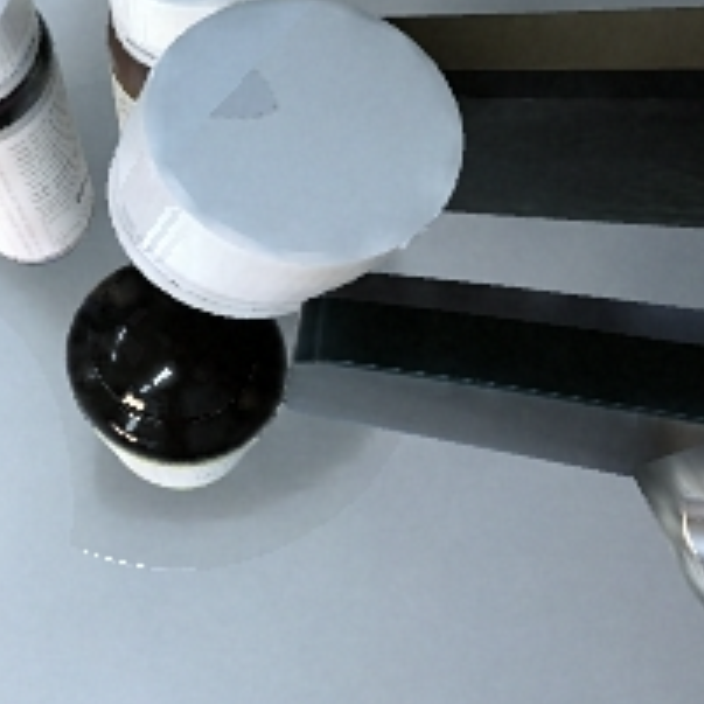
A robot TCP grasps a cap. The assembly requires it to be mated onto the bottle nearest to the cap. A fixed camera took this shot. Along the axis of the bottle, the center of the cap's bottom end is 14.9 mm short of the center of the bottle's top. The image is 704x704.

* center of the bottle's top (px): [170, 337]
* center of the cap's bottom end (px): [236, 196]
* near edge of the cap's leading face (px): [229, 317]
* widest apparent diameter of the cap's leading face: 269 px
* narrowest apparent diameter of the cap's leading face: 231 px
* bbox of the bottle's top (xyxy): [89, 263, 258, 417]
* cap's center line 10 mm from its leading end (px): [280, 145]
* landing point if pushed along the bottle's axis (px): [227, 251]
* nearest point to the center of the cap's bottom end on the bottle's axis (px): [168, 299]
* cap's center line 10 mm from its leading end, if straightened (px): [245, 144]
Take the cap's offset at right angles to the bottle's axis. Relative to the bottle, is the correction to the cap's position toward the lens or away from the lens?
Toward the lens
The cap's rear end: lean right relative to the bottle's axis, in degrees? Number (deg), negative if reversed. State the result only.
13.4
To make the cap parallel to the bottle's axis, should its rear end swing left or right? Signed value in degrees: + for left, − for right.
13.4
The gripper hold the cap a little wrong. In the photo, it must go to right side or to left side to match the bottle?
Left side
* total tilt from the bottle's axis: 13.4°
